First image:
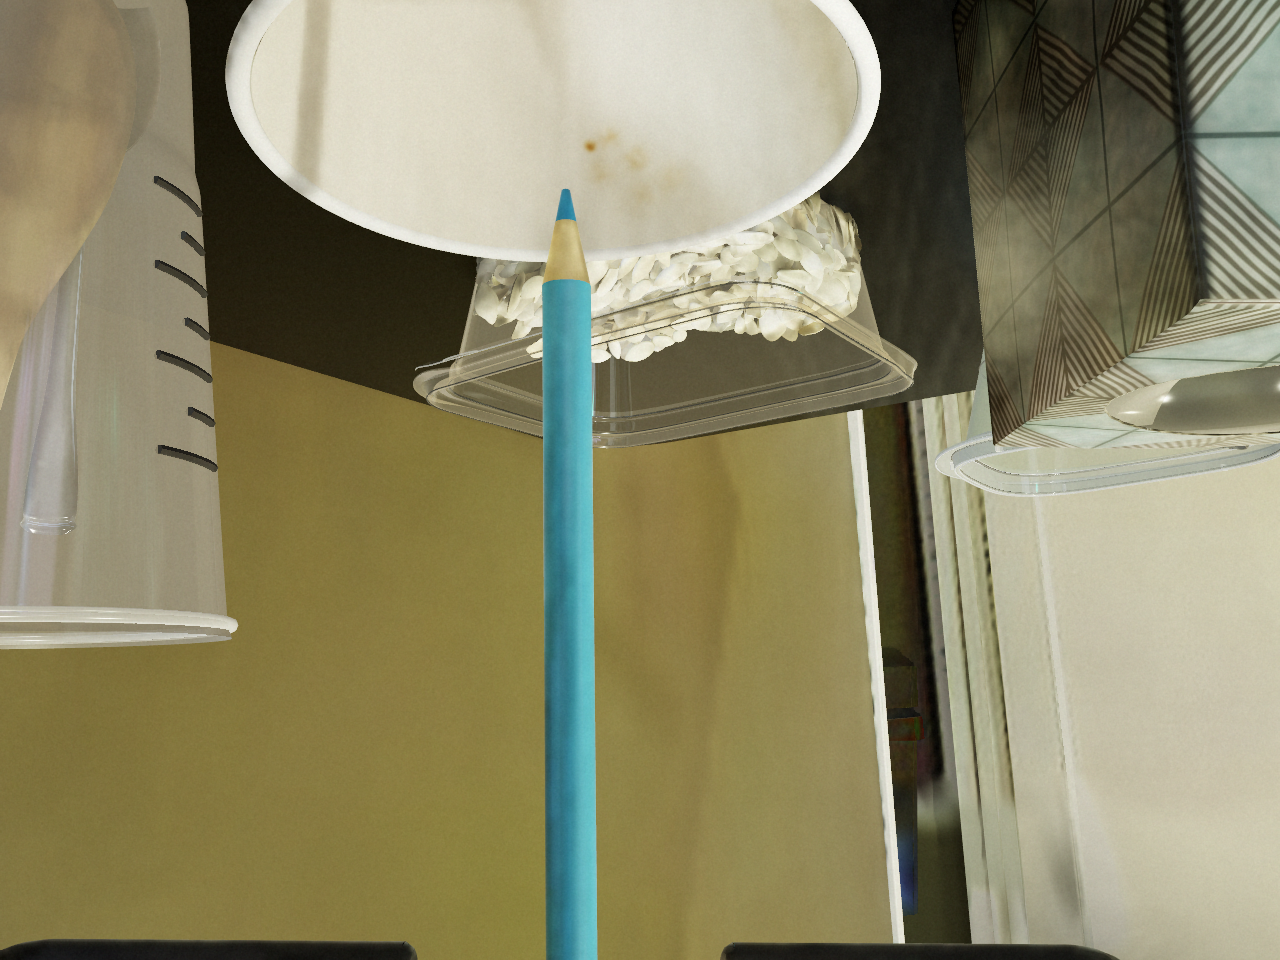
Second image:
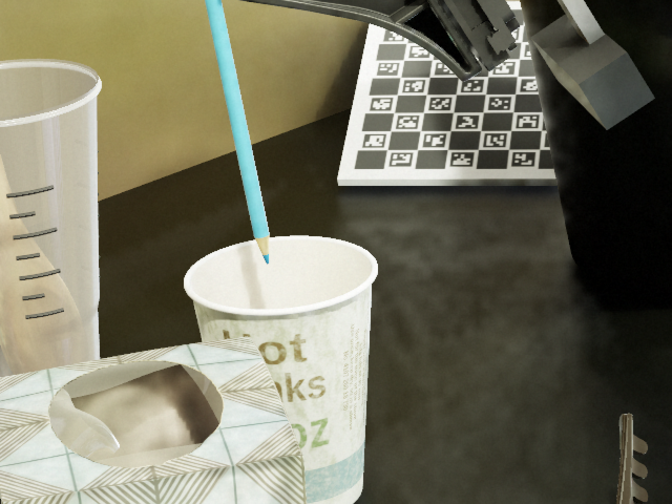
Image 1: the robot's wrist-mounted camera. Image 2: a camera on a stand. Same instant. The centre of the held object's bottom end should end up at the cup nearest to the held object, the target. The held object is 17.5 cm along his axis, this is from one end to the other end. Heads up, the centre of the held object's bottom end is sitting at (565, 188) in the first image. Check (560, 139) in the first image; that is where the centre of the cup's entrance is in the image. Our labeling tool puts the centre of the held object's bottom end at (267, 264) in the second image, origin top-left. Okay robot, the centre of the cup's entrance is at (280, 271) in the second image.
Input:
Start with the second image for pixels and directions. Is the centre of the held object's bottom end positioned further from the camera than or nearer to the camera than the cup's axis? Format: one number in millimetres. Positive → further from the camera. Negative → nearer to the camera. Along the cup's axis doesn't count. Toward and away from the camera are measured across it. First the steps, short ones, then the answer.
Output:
The second image: leading end at (267, 264), cup at (280, 271)
The first image: leading end at (565, 188), cup at (560, 139)
Let g be the gap along the axis, d the offset away from the second image's camera, and s the offset to the right in the second image
s ≈ -5.6 mm
In the second image it looks 3.9 mm out along the axis: 0.92 g + 0.38 d = 3.9
In the first image it looks 0.6 mm across the axis (right is positive): -1.0 d + 0.07 s = 0.6
Solving: g = 4.6 mm, d = -1.0 mm
Answer: -1.0
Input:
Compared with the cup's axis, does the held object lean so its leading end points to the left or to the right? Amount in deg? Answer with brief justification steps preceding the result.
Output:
Leading end at (267, 264)
50 mm back along its center line: (246, 162)
If it were straight, that would be at (258, 161)
The difference has a component of 11.6 px to the left
At about 2.23 px/mm, that's 11.6 / 2.23 = 5.2 mm
Its tail end leans asin(5.2 / 50) = 6° that way, so its leading end points to the right
Answer: Right, 6 degrees
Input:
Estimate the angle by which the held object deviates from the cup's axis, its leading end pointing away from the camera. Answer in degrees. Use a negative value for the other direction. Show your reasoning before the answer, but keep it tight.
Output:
If it were straight, the held object would be seen about 68° from end-on
It's seen about 68° from end-on
Its tail end leans 68 - 68 = 0°
Answer: 0
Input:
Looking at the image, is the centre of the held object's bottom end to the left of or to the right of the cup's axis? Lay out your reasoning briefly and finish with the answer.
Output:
Leading end at (267, 264), cup at (280, 271)
Gap along the axis ≈ 4.7 mm
Pushed straight in, it lands at (268, 273)
Its miss has a component of 12.2 px to the left
Scale that way ≈ 2.18 px/mm
Offset = 12.2 / 2.18 = 5.6 mm
Answer: Left
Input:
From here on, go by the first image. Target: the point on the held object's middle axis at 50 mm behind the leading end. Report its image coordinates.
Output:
(568, 529)
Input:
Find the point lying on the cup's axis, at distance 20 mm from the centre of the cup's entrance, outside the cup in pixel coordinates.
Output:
(563, 272)
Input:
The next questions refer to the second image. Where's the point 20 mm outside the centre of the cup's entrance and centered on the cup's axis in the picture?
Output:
(277, 231)
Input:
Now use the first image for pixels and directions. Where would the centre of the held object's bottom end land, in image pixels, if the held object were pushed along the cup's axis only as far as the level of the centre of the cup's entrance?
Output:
(565, 158)
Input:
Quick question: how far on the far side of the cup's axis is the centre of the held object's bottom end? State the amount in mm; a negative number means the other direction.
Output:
5.6
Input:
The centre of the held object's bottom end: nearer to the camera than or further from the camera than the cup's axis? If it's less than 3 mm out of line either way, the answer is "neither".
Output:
Further
